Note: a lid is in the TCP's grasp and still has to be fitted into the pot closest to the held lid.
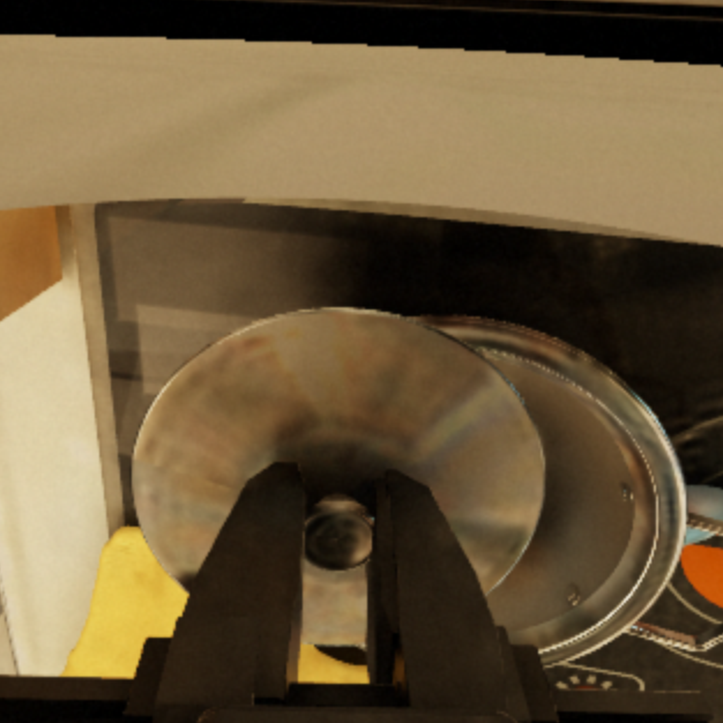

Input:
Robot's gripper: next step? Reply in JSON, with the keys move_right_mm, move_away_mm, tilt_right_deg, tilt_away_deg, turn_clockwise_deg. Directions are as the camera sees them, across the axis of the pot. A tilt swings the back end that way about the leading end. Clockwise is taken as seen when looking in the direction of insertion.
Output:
{"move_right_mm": 23.9, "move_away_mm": 17.6, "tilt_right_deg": -10, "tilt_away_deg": 1, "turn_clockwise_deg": 0}
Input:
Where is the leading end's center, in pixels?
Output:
(338, 494)
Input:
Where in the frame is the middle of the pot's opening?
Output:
(447, 517)
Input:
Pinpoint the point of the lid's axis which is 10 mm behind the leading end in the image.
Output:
(338, 530)
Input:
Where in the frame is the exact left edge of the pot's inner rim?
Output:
(262, 485)
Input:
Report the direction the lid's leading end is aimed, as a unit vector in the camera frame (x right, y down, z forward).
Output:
[0.00, -0.36, 0.93]
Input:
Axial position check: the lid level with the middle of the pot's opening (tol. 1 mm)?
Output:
No
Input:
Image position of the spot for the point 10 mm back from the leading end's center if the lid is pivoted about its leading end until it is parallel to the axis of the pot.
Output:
(329, 530)
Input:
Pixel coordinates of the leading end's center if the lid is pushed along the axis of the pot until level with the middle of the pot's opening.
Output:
(351, 438)
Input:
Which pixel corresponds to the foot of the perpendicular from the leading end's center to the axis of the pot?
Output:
(446, 580)
